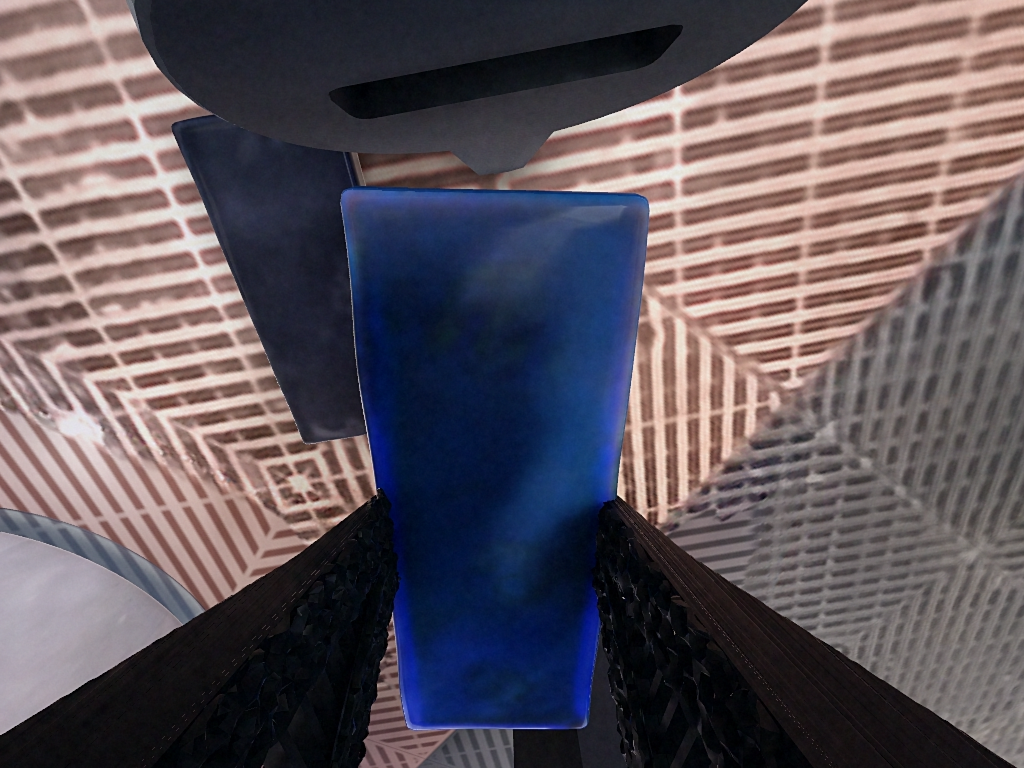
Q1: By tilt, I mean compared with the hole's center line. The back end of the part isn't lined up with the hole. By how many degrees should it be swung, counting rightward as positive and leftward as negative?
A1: +10°
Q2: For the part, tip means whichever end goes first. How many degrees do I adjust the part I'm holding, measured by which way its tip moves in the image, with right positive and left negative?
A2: -10°
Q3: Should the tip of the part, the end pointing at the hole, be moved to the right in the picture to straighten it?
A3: No
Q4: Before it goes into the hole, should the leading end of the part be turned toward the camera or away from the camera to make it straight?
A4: toward
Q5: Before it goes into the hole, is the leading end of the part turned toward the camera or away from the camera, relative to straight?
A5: away
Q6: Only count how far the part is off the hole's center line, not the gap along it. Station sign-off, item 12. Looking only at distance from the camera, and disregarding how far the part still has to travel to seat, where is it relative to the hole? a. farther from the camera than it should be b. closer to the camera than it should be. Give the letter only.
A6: b
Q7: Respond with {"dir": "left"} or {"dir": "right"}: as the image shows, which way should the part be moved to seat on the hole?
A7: {"dir": "right"}
